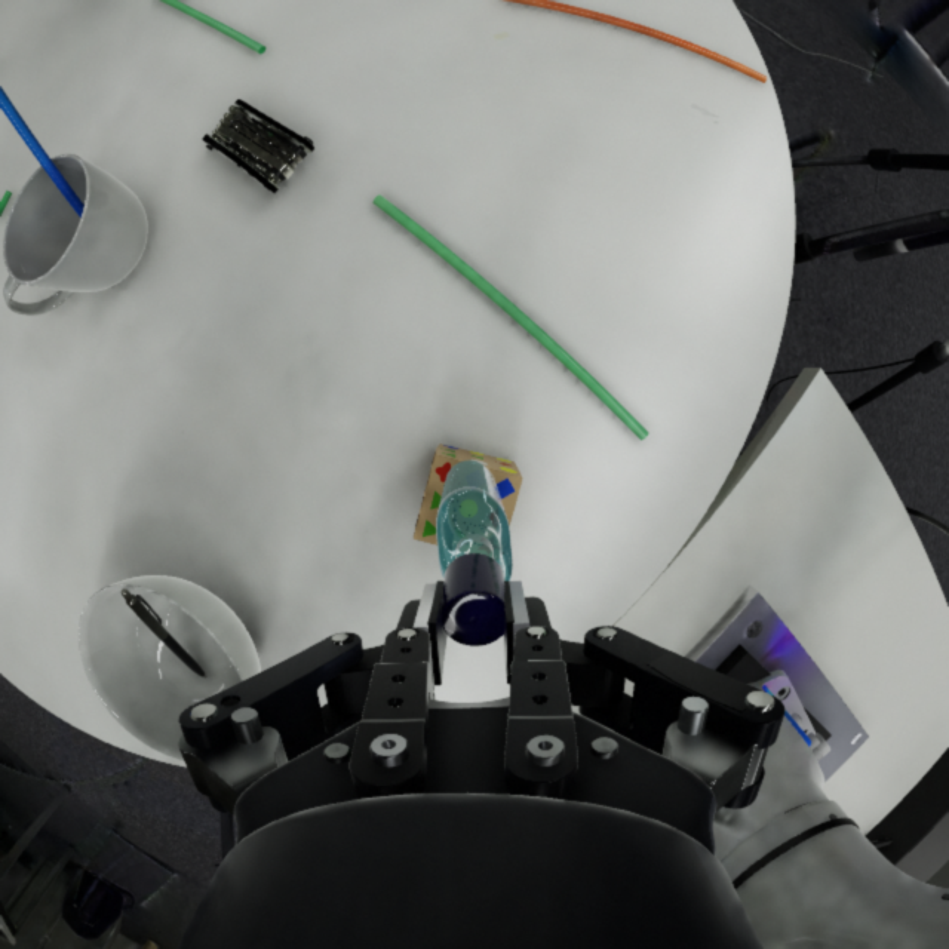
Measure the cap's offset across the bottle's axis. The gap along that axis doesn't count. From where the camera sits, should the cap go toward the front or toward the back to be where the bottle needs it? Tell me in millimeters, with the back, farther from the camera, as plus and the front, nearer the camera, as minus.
-5.0 mm

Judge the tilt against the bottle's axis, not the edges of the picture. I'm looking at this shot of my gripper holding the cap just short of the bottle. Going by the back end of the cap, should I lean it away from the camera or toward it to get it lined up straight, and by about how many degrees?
Toward the camera, 9°
